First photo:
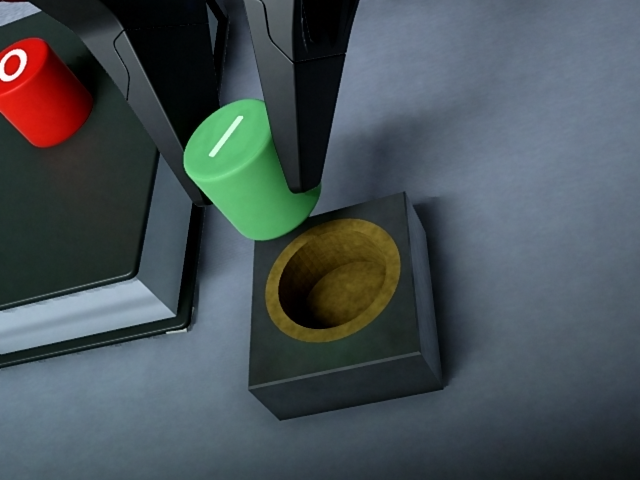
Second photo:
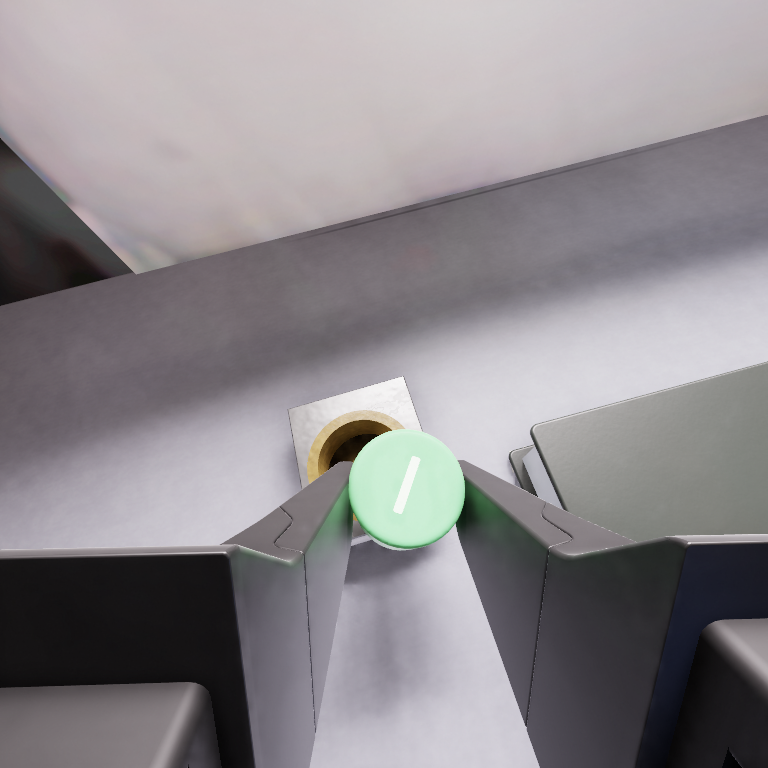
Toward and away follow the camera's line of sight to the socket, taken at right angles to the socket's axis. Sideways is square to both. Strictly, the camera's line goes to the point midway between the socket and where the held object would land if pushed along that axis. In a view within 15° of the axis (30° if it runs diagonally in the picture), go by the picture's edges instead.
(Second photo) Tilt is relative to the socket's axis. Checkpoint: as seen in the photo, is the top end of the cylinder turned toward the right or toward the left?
right
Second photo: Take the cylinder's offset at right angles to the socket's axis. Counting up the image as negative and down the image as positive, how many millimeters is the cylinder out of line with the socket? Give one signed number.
+16 mm
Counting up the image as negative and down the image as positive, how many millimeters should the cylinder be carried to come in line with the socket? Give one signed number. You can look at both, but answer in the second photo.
-16 mm
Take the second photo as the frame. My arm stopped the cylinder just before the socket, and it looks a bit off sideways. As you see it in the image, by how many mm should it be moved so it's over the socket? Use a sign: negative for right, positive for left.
+14 mm
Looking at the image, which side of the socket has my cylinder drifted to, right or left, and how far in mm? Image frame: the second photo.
Right, 14 mm
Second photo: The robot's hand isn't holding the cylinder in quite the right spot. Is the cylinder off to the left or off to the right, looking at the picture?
It's off to the right.
